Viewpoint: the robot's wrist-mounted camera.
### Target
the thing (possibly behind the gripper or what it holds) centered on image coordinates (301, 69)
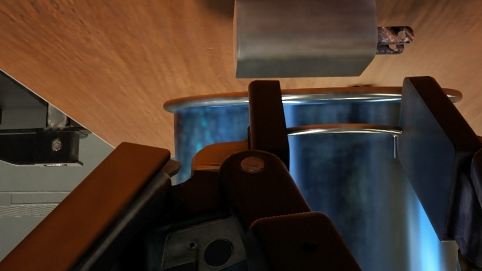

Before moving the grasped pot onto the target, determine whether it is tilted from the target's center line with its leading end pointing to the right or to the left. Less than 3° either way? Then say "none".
none
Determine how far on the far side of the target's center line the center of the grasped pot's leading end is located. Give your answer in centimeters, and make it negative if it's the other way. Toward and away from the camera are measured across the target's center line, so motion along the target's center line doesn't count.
-1.24
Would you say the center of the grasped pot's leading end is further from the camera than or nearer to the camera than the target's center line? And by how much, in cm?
1.24 cm nearer
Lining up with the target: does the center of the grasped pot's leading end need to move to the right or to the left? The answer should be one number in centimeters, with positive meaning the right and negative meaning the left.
-0.16
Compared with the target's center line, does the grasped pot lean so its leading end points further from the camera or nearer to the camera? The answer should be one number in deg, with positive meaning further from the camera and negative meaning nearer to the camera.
-9
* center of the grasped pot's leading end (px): (307,98)
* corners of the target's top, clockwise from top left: (235,59), (377,56), (359,78), (233,80)
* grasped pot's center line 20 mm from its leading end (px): (309,157)
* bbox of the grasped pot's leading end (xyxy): [163, 85, 461, 106]
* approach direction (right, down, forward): [-0.01, -0.98, 0.22]
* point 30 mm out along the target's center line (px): (304,153)
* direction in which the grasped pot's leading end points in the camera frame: [-0.03, -1.00, 0.06]
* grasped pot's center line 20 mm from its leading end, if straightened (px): (310,157)
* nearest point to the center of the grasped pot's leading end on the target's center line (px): (302,105)
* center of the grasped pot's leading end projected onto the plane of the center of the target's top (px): (305,60)
